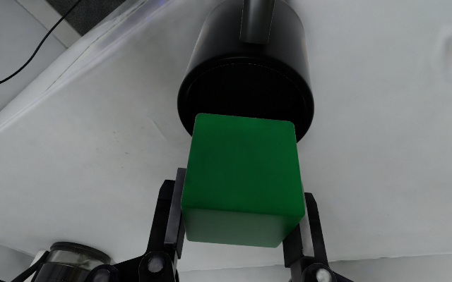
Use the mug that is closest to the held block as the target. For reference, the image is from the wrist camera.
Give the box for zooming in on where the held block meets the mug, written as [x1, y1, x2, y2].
[110, 0, 370, 260]
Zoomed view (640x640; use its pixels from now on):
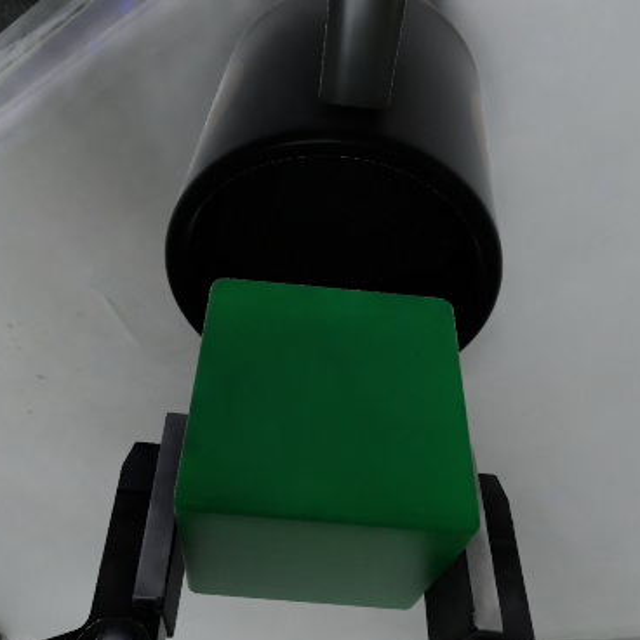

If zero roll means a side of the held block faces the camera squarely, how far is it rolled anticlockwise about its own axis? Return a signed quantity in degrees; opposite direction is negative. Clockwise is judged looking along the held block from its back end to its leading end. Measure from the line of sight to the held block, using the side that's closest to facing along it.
-6

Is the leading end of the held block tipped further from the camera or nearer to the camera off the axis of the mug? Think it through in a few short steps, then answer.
If it were straight, the held block would be seen about 48° from end-on
It's seen about 54° from end-on
Its back end leans 54 - 48 = 6° further from the camera, so its leading end points nearer to the camera
=> Nearer

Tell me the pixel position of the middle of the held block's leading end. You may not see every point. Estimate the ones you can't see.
x=319, y=355

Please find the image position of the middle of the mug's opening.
x=327, y=290

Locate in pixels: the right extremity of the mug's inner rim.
x=479, y=308

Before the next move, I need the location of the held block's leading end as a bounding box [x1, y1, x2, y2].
[212, 273, 454, 417]

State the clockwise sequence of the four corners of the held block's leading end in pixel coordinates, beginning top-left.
x=212, y=273, x=454, y=295, x=401, y=417, x=215, y=400

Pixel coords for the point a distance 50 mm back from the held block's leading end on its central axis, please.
x=312, y=569

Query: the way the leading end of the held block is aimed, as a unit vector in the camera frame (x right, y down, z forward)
[0.06, -0.80, 0.60]

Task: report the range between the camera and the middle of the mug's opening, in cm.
16.7 cm

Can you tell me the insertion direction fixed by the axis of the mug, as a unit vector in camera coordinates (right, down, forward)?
[0.12, -0.73, 0.67]

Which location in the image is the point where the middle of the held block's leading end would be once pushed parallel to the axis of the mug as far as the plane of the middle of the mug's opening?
x=327, y=289
